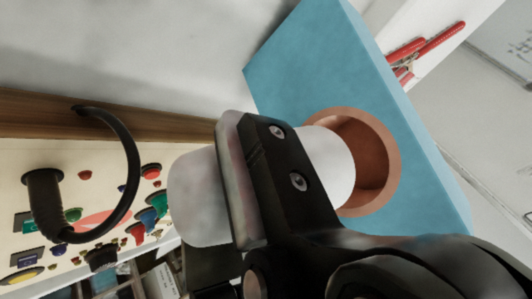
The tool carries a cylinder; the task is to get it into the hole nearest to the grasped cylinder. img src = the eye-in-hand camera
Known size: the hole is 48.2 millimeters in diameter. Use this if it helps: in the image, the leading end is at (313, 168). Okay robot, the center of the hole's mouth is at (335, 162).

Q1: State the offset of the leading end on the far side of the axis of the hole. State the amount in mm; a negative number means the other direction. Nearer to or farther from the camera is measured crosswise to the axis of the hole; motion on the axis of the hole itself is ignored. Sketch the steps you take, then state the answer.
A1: Leading end at (313, 168), hole at (335, 162)
Gap along the axis ≈ 6.2 mm
Pushed straight in, it lands at (318, 166)
Its miss has a component of 17.5 px farther from the camera
Scale that way ≈ 1.7 px/mm
Offset = 17.5 / 1.7 = 10.3 mm
So: 10.3

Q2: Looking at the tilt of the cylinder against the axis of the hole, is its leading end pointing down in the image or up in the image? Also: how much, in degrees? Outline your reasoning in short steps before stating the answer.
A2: Leading end at (313, 168)
50 mm back along its center line: (233, 188)
If it were straight, that would be at (239, 192)
The difference has a component of 5.5 px up in the image
At about 2.83 px/mm, that's 5.5 / 2.83 = 1.9 mm
Its rear end leans asin(1.9 / 50) = 2° that way, so its leading end points down in the image
So: 2° down

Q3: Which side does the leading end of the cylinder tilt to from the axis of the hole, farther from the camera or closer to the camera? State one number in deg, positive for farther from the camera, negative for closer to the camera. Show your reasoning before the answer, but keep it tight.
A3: Leading end at (313, 168)
50 mm back along its center line: (233, 188)
If it were straight, that would be at (239, 192)
The difference has a component of 5.6 px farther from the camera
At about 1.67 px/mm, that's 5.6 / 1.67 = 3.4 mm
Its rear end leans asin(3.4 / 50) = 4° that way, so its leading end points closer to the camera
So: -4
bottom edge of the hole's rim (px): (353, 208)
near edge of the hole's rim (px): (385, 146)
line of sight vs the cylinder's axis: 36°
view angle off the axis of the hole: 26°
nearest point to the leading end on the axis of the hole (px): (330, 164)
